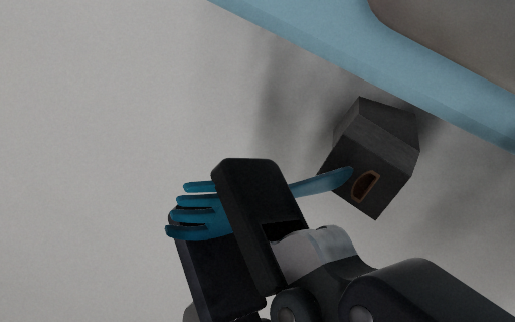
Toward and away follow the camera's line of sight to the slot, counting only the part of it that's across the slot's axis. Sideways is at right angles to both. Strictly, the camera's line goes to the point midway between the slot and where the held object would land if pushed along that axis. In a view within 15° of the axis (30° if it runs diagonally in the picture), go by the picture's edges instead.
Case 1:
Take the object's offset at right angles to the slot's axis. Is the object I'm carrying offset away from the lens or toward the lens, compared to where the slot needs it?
It's offset toward the lens.

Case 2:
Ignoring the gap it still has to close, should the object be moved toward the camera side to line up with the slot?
No

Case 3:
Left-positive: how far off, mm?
8.1 mm

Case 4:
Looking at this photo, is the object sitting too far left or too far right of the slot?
It's sitting too far left.

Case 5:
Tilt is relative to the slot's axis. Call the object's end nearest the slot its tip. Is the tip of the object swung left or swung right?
It's swung right.

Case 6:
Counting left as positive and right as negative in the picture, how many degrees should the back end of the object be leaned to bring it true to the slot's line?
-17.2°

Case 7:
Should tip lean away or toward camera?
toward

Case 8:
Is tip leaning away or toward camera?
away
